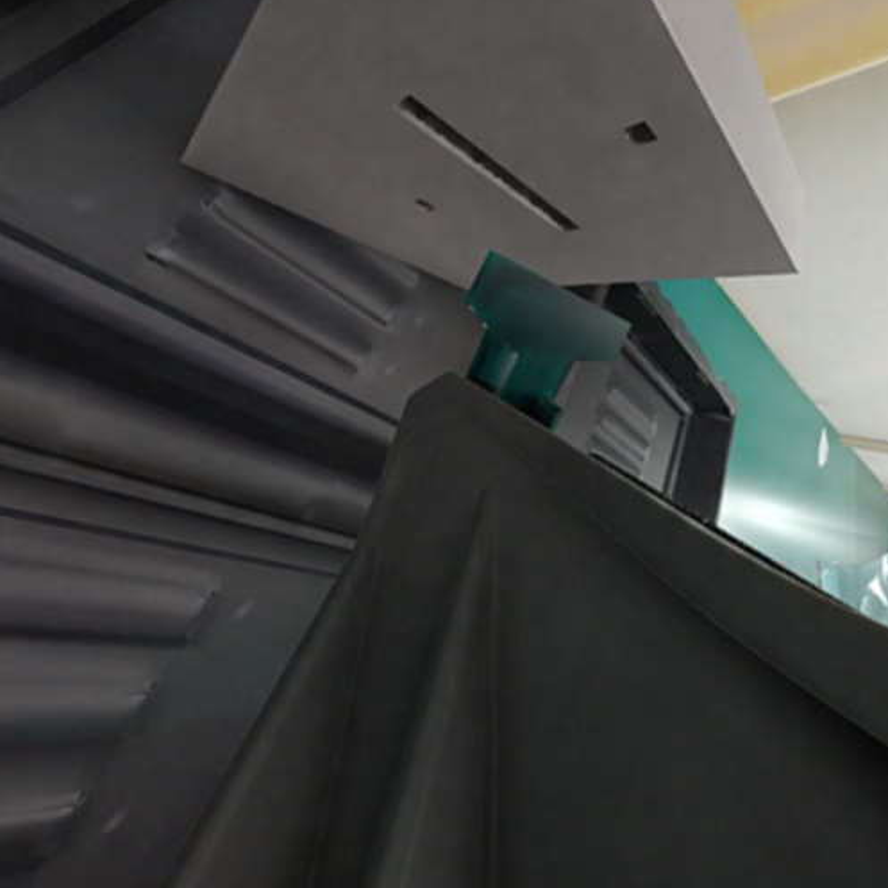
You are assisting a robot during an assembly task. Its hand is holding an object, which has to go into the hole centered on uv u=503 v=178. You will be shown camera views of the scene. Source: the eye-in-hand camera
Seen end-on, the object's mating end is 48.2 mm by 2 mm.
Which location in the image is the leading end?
(572, 289)
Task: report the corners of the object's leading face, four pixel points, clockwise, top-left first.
(490, 249), (494, 251), (633, 319), (628, 317)
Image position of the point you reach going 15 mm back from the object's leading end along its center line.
(544, 346)
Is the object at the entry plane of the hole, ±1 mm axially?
no
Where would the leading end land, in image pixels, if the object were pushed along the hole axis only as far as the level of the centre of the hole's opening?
(588, 214)
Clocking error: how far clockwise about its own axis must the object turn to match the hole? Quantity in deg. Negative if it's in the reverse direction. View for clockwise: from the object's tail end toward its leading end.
6
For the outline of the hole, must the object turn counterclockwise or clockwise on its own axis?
clockwise
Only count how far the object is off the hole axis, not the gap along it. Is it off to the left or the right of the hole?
right
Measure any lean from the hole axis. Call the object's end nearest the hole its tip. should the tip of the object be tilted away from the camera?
yes
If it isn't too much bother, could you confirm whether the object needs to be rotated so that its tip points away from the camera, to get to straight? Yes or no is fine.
Yes
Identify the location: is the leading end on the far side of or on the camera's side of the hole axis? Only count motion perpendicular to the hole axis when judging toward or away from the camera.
far side
